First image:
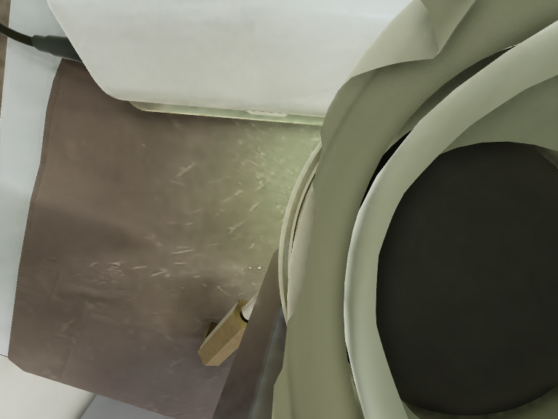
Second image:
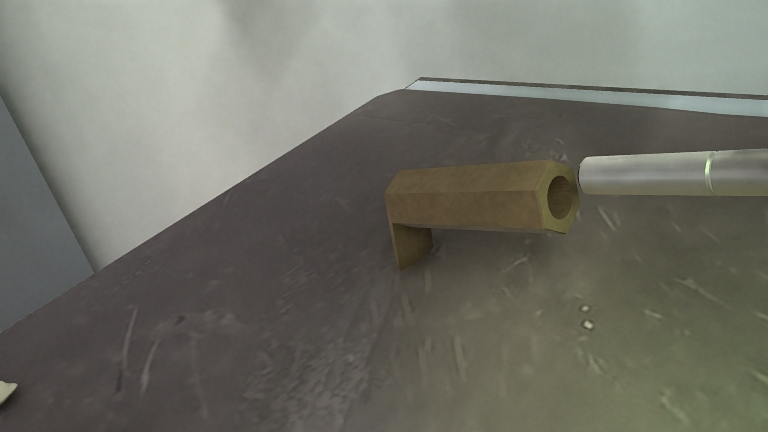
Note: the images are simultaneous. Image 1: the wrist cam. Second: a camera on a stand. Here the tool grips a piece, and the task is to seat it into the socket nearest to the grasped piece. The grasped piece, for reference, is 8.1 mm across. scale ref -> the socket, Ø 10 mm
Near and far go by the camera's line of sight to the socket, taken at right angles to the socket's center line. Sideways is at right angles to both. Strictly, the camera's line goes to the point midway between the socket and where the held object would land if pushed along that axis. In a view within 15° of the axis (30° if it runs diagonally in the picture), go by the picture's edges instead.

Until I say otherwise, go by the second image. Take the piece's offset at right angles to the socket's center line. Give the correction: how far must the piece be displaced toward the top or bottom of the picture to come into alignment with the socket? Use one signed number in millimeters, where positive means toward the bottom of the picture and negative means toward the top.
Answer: +5 mm
